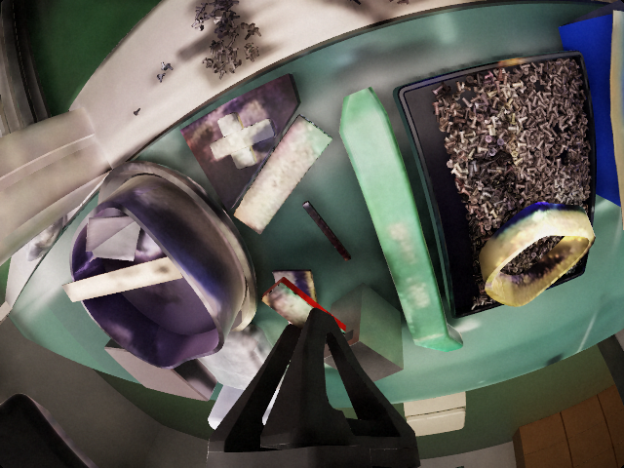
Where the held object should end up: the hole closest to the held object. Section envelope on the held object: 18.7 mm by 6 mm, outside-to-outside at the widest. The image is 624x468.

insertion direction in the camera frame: [0.75, 0.63, 0.21]
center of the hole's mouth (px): (340, 340)
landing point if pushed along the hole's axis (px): (339, 339)
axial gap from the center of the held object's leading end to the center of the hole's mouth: 4 mm
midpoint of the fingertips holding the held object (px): (309, 320)

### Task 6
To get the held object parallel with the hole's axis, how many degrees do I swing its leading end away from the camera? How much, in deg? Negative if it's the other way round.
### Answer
-1
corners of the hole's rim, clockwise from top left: (330, 342), (353, 329), (352, 338), (328, 351)
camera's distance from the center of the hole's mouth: 15.9 cm

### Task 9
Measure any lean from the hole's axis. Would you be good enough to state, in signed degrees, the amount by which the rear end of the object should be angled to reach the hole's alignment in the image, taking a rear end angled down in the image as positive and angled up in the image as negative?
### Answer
+2°

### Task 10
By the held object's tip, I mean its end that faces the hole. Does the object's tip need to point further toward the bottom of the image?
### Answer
No

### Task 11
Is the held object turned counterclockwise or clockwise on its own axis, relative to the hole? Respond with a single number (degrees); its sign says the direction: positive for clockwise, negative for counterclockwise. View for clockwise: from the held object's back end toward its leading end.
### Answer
-3
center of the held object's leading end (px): (334, 336)
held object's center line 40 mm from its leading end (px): (281, 296)
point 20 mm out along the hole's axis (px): (315, 323)
